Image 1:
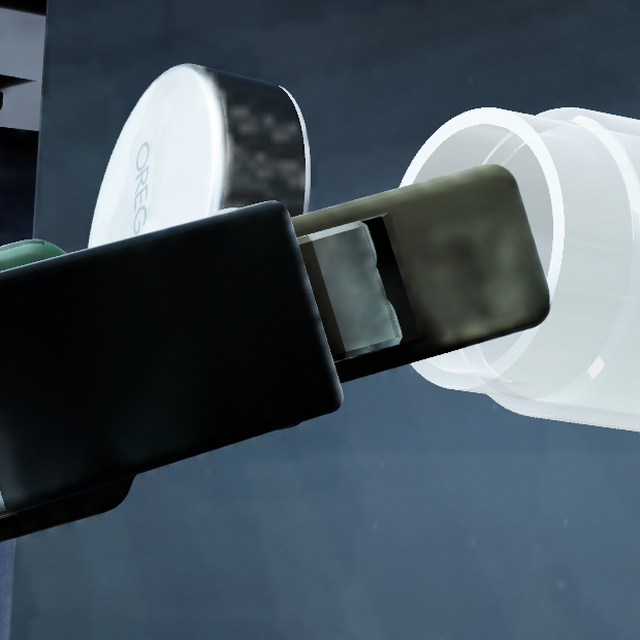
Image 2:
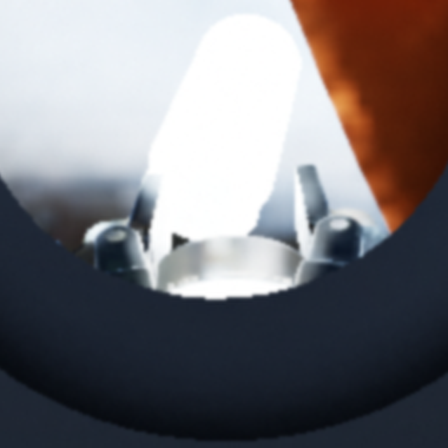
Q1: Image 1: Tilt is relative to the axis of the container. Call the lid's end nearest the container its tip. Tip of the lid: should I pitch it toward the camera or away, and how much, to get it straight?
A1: Away, 15°

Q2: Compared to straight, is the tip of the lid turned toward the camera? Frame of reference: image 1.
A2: Yes

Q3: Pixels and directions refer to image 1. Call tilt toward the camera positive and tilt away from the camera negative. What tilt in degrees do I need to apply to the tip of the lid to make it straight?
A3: -15°

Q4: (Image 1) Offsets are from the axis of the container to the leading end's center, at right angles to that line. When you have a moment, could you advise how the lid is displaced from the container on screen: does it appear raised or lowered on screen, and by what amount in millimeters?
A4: Lowered, 4.4 mm

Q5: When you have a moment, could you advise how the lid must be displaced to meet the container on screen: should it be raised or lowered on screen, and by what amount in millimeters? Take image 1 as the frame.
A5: Raised, 4.4 mm

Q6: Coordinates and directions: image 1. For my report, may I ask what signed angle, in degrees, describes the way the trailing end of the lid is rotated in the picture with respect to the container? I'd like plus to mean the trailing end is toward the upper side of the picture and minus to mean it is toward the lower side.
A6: +3°

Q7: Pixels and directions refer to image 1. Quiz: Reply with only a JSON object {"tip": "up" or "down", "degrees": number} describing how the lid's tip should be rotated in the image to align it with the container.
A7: {"tip": "up", "degrees": 3}

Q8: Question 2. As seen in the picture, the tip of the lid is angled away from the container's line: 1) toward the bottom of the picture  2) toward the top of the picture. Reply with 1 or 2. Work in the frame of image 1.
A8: 1

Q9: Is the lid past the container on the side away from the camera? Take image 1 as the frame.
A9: Yes

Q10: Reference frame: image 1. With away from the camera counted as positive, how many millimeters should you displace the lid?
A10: -16.7 mm
